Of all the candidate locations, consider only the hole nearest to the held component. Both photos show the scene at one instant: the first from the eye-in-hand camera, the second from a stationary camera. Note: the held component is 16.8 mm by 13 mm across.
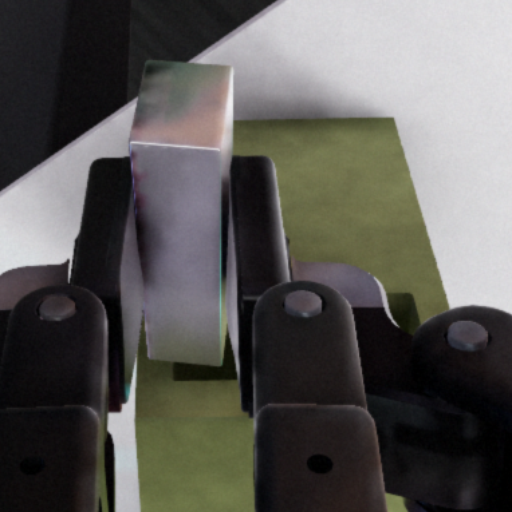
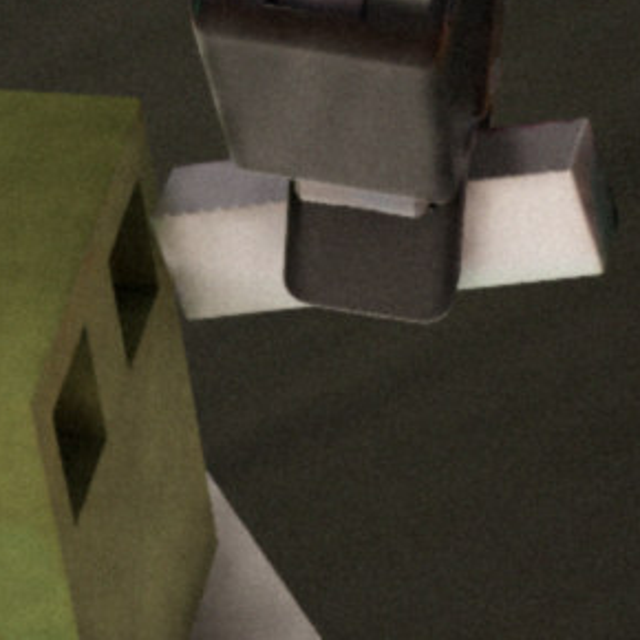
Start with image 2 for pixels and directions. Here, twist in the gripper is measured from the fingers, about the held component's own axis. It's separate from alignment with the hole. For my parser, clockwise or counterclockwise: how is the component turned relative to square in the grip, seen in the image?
clockwise

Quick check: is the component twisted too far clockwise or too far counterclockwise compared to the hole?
clockwise

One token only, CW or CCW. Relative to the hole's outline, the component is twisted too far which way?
CW

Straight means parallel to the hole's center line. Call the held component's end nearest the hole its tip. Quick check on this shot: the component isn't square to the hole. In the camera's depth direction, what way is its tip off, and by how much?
Away from the camera, 9°

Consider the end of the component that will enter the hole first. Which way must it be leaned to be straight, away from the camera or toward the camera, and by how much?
Toward the camera, 9°

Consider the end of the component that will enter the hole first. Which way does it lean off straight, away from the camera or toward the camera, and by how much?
Away from the camera, 9°

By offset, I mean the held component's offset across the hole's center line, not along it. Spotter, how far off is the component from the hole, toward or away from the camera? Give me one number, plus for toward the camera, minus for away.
-2.2 mm

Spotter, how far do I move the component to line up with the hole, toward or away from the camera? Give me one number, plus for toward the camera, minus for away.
+2.2 mm

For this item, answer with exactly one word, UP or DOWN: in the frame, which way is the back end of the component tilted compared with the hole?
UP

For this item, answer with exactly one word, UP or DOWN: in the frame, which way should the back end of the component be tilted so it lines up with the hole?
DOWN

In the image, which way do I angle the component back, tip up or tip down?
Tip up

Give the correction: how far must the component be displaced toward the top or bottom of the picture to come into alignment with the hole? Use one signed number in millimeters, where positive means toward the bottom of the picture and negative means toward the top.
+4.4 mm
